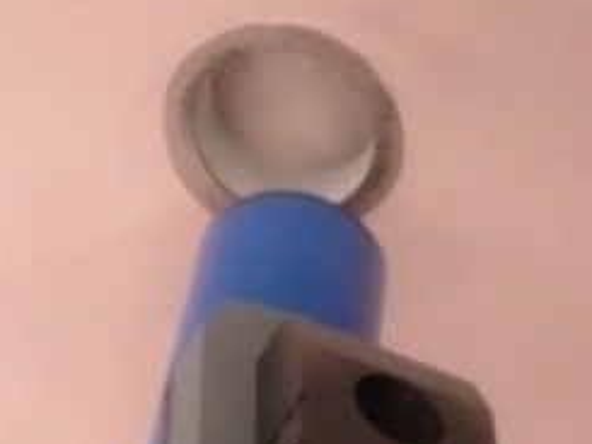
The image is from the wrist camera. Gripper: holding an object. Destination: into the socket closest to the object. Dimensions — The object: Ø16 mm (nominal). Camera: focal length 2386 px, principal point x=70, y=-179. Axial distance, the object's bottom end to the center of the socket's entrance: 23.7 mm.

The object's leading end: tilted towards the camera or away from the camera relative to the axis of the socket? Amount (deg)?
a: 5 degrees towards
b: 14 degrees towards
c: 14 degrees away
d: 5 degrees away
a

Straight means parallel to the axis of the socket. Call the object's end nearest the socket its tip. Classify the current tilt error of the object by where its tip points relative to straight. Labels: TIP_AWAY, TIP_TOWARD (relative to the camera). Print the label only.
TIP_TOWARD

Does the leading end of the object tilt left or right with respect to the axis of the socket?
Left

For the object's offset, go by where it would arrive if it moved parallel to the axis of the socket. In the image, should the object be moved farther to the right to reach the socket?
No
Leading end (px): x=291, y=268
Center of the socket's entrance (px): x=283, y=135
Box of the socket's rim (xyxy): [193, 51, 372, 215]
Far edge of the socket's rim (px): x=257, y=211
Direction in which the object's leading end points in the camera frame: [0.19, -0.42, 0.89]
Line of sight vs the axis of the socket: 28 degrees
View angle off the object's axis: 36 degrees
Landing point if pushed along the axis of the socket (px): x=332, y=141
